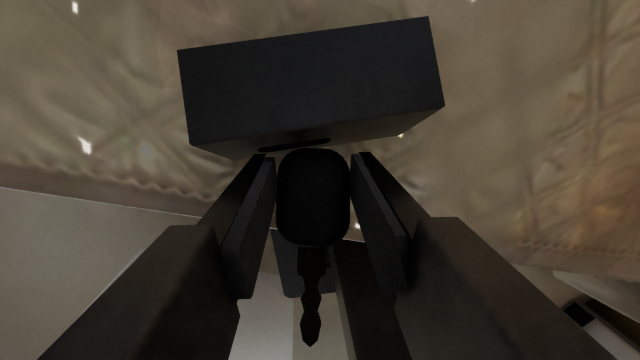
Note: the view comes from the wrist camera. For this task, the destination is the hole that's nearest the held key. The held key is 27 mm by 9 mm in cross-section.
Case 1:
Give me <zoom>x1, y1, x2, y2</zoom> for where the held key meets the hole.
<zoom>180, 70, 470, 360</zoom>
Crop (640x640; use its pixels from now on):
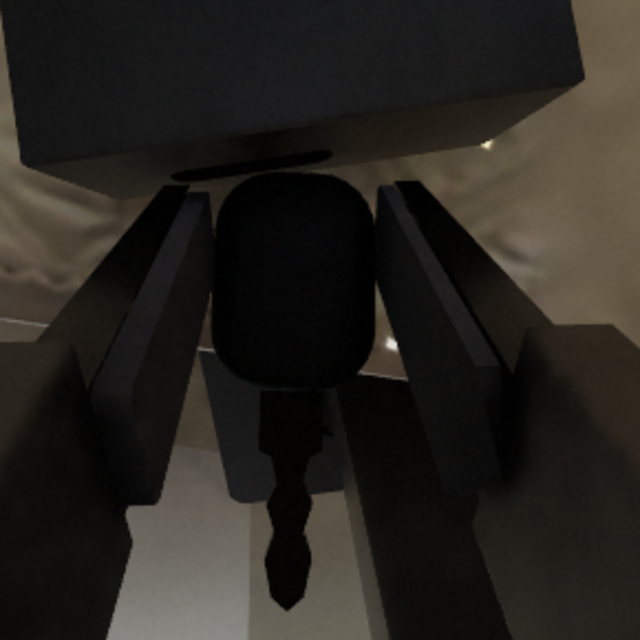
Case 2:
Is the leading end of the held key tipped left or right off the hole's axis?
Right
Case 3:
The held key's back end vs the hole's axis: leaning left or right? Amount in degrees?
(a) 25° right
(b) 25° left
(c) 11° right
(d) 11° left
d
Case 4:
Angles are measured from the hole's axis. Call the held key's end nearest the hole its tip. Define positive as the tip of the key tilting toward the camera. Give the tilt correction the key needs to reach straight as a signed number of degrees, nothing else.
5
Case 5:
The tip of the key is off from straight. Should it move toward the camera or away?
toward
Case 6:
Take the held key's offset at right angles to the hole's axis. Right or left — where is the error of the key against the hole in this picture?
Right
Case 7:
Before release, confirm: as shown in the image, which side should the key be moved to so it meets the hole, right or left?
Left
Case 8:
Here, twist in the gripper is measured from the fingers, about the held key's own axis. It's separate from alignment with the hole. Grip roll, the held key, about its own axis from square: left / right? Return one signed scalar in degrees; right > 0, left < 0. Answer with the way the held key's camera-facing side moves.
-1
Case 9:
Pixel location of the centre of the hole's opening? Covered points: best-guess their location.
[253, 167]
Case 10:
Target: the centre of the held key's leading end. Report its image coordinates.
[297, 174]
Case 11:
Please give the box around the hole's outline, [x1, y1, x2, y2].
[170, 150, 332, 182]
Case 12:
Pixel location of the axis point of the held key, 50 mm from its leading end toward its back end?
[289, 481]
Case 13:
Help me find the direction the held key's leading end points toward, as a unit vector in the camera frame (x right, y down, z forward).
[0.02, -0.99, 0.14]
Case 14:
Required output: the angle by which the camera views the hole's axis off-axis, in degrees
77°
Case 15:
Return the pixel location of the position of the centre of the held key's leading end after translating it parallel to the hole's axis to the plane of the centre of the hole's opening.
[294, 160]
